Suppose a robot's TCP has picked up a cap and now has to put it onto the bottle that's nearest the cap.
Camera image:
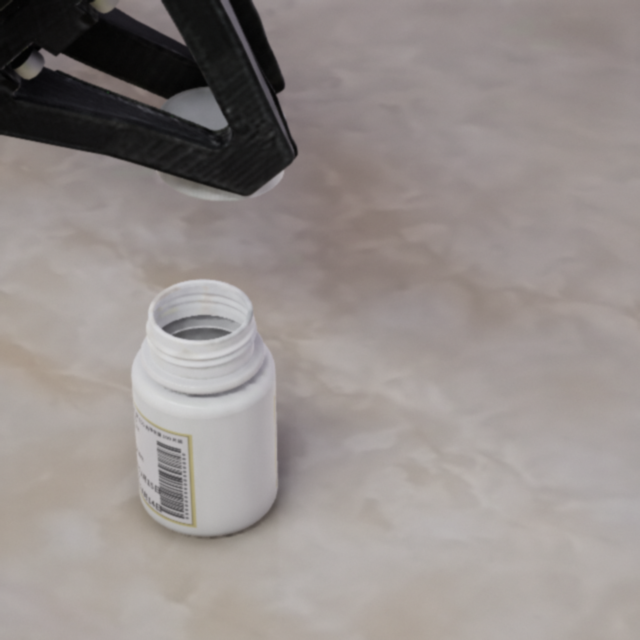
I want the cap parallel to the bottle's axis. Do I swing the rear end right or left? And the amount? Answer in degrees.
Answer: Left, 4°

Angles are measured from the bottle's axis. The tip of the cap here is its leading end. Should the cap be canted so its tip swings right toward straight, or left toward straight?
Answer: Right

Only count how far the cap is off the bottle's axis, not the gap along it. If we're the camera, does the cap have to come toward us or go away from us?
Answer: toward us

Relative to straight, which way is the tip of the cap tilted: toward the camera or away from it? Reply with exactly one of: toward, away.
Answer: toward

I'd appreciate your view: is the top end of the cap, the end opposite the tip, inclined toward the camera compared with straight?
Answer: No

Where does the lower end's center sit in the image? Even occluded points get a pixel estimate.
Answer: (219, 166)

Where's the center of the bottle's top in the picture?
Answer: (200, 310)

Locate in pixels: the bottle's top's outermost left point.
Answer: (147, 312)

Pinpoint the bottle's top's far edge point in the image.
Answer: (199, 278)

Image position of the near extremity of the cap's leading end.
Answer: (221, 202)

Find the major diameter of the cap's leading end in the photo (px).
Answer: 129 px

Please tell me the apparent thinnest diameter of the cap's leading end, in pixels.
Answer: 69 px

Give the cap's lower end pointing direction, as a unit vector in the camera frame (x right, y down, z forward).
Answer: [-0.07, 0.81, 0.58]

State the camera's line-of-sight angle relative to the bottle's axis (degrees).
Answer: 52°

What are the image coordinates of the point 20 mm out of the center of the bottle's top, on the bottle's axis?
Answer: (197, 240)

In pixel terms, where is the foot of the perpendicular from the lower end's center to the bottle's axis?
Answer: (194, 172)

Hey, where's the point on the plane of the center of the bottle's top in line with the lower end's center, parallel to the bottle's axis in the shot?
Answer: (225, 304)

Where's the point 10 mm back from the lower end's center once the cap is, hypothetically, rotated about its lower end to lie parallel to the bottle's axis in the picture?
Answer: (218, 129)

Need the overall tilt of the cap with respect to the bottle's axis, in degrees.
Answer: 5°
